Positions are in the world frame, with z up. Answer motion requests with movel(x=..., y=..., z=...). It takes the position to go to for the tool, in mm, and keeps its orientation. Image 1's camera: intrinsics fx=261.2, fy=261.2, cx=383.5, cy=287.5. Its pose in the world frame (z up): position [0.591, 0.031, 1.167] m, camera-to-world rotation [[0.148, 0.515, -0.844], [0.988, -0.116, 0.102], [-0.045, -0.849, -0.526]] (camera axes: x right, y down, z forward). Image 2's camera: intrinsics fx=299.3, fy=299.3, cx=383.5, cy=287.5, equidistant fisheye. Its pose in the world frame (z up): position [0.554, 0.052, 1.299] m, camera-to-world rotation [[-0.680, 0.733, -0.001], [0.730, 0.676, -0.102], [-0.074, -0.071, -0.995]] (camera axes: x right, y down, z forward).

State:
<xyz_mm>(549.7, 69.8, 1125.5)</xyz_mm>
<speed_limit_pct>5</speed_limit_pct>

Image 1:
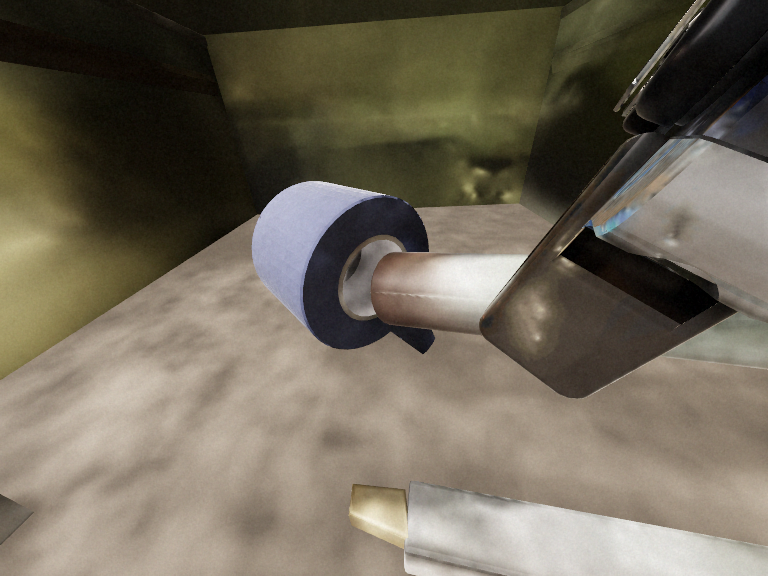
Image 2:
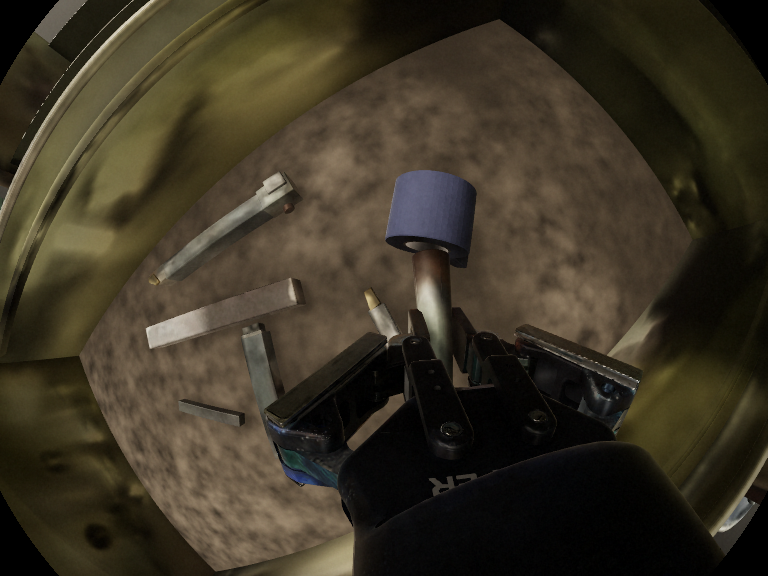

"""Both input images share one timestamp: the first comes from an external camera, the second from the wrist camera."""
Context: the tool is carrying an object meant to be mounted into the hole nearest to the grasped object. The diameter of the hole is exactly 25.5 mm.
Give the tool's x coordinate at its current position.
549.7 mm

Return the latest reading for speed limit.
5%

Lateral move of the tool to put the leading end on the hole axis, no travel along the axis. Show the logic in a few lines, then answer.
Now at (549.7, 69.8, 1125.5)
Move by (1.6, -2.6, 2.5)
x: 549.7 + 1.6 = 551.3
y: 69.8 - 2.6 = 67.2
z: 1125.5 + 2.5 = 1128.0
Final answer: movel(x=551.3, y=67.2, z=1128.0)
